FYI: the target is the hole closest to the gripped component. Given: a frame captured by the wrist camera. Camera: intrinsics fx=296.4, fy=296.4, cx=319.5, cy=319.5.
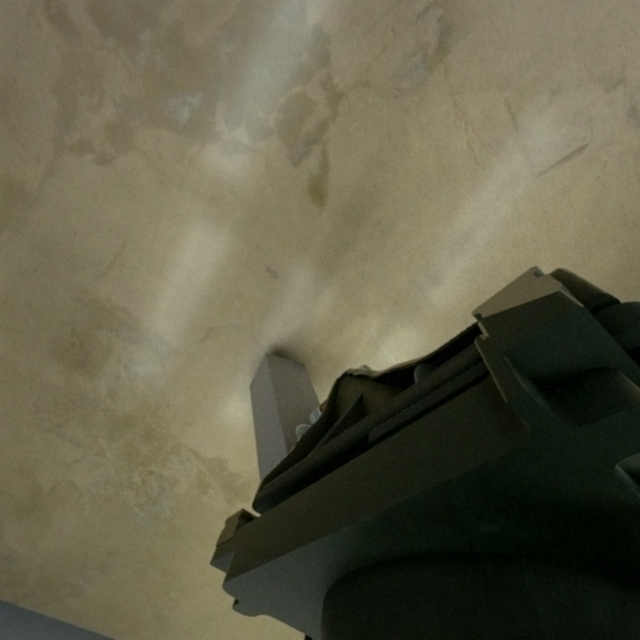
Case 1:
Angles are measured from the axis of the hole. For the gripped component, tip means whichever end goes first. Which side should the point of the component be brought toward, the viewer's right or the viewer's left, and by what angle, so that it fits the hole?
The viewer's right, 14°

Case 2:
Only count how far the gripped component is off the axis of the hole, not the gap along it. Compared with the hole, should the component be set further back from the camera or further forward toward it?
Further forward

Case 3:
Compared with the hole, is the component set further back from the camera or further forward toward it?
Further back
